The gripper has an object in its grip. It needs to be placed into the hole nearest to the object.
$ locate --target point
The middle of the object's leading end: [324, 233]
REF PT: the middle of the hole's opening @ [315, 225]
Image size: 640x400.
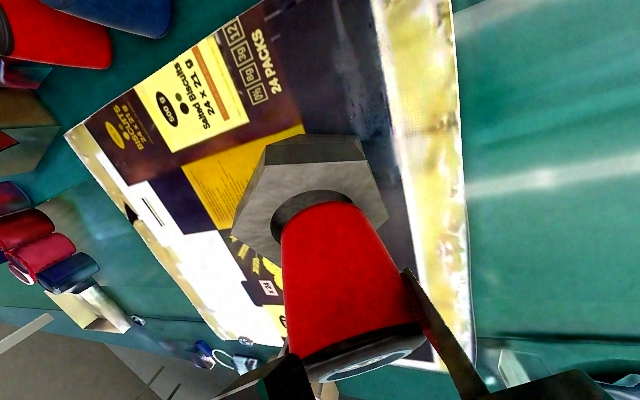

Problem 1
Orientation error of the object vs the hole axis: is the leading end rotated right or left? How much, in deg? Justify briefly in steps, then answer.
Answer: Leading end at [324, 233]
50 mm back along its center line: [342, 291]
If it were straight, that would be at [340, 291]
The difference has a component of 2.6 px right
At about 1.51 px/mm, that's 2.6 / 1.51 = 1.7 mm
Its back end leans asin(1.7 / 50) = 2° that way, so its leading end points left
Answer: left, 2°
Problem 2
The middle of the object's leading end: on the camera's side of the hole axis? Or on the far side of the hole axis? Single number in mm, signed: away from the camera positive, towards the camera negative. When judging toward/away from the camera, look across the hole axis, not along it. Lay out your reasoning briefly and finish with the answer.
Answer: Leading end at [324, 233], hole at [315, 225]
Gap along the axis ≈ 10.0 mm
Pushed straight in, it lands at [322, 224]
Its miss has a component of 0.8 px away from the camera
Scale that way ≈ 0.76 px/mm
Offset = 0.8 / 0.76 = 1.1 mm
Answer: 1.1
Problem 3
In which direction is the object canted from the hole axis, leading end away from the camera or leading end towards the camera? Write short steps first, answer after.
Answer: If it were straight, the object would be seen about 51° from end-on
It's seen about 53° from end-on
Its back end leans 53 - 51 = 2° away from the camera, so its leading end points towards the camera
Answer: towards
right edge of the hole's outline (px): [358, 214]
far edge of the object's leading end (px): [329, 255]
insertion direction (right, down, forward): [-0.18, -0.63, 0.75]
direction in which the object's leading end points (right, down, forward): [-0.22, -0.65, 0.73]
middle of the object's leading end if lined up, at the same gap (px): [317, 234]
